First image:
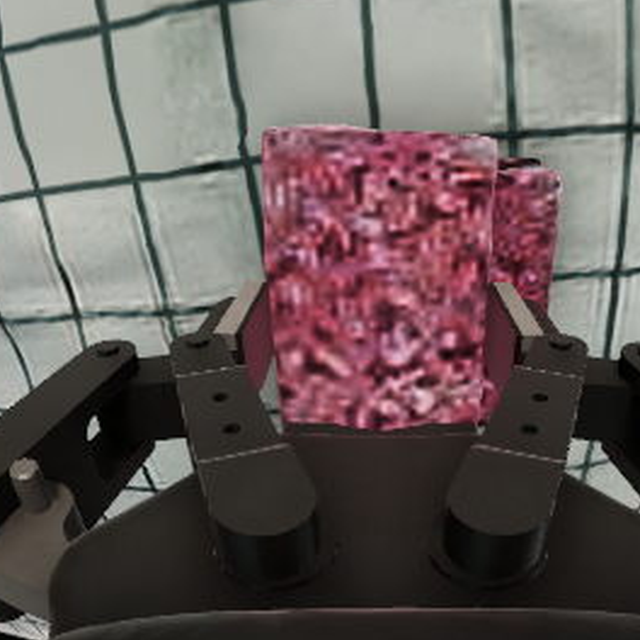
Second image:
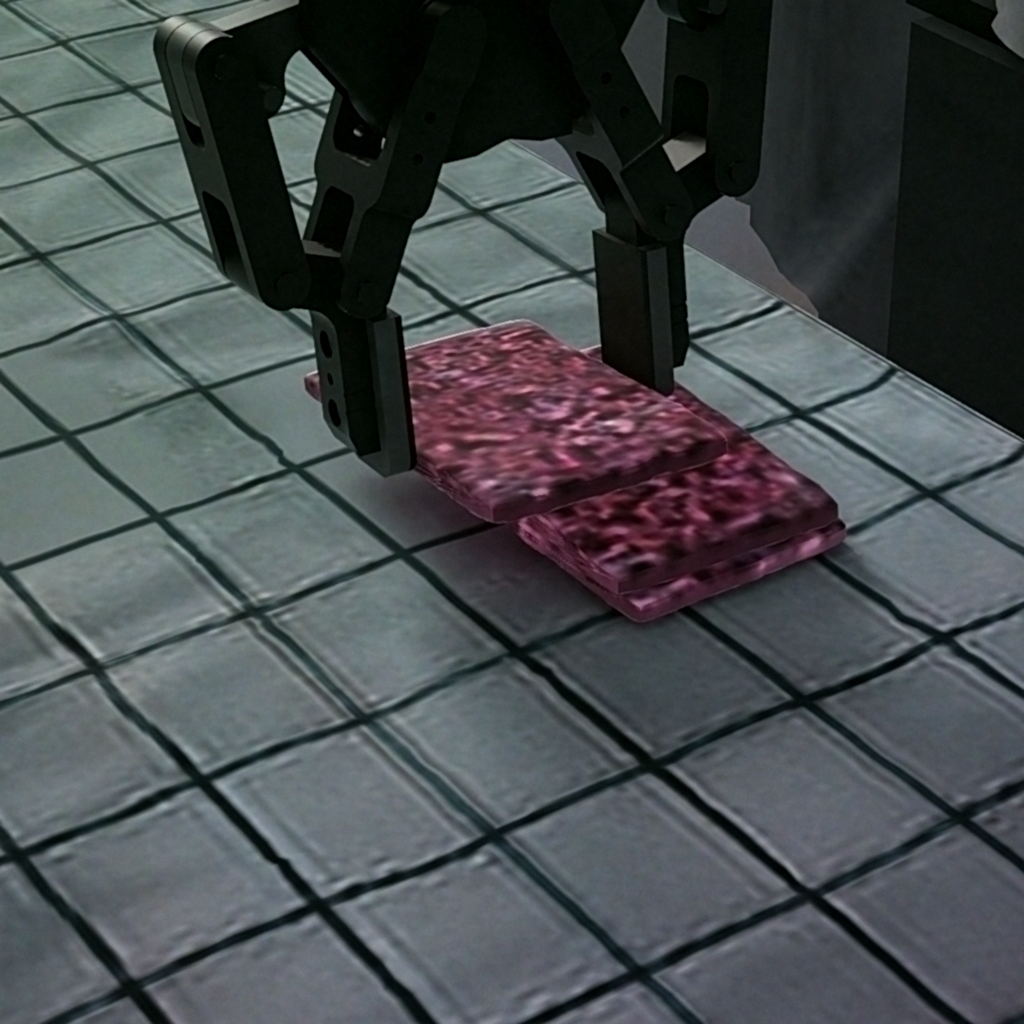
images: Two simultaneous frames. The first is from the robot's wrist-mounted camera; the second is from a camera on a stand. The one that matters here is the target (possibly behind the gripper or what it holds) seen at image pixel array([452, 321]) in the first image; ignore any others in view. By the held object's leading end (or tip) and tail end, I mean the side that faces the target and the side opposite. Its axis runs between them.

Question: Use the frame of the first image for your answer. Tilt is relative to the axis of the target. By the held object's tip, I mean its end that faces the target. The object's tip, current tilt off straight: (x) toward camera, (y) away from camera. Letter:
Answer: y
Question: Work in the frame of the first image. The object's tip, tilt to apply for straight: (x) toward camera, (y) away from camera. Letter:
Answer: x
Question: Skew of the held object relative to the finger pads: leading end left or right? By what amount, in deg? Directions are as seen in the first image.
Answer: Hard to tell from this view: somewhere between 20 degrees left and 9 degrees right. I'd look again from closer, or from another side.
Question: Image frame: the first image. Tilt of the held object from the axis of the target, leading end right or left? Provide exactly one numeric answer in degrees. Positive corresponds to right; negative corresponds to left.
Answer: -1
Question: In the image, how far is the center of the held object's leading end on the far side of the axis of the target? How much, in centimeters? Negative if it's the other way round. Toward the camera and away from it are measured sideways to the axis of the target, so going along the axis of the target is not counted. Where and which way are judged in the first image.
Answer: -1.41
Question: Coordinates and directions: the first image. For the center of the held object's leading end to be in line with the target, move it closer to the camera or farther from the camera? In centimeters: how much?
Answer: farther, 1.41 cm
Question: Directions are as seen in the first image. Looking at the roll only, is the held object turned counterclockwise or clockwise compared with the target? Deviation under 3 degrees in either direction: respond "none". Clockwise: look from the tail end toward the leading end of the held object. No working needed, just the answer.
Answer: none
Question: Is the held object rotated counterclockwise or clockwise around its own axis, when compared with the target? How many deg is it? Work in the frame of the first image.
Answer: clockwise, 2 degrees
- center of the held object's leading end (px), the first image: (378, 304)
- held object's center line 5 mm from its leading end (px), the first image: (378, 311)
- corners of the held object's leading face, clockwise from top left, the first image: (262, 125), (494, 126), (474, 444), (284, 445)
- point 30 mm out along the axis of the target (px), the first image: (467, 383)
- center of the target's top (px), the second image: (618, 448)
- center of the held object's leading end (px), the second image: (509, 423)
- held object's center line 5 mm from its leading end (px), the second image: (507, 403)
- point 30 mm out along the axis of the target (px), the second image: (619, 332)
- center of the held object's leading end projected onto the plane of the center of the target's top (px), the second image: (509, 452)
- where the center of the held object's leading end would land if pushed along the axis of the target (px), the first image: (378, 291)
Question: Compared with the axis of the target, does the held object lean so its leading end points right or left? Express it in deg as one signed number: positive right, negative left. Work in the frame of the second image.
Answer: +4
